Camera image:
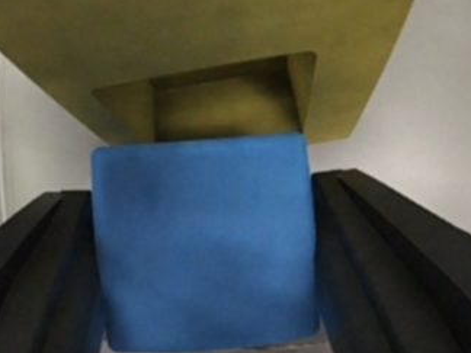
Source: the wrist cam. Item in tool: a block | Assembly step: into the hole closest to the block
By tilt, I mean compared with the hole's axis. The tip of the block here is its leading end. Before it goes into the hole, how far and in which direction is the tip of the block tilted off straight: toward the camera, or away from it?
13° toward the camera
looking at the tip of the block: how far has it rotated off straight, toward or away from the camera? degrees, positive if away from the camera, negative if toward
-13°
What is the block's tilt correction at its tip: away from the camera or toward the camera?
The tip needs 13° away from the camera.
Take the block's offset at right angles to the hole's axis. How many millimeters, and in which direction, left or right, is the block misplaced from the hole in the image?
4.6 mm, left
